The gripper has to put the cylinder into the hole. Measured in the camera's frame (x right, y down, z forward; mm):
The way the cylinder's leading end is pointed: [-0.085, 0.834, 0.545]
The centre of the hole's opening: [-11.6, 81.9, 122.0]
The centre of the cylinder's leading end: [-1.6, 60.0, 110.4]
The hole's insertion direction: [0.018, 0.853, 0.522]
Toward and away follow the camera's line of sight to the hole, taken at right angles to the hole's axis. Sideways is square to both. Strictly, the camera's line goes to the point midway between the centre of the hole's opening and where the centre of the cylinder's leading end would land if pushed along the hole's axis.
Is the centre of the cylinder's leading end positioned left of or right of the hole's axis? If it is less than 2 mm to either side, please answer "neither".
Right
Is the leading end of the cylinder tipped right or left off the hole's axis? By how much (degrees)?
Left, 5.6 degrees
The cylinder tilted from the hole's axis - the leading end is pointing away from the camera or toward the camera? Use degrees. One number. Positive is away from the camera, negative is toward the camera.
2.5
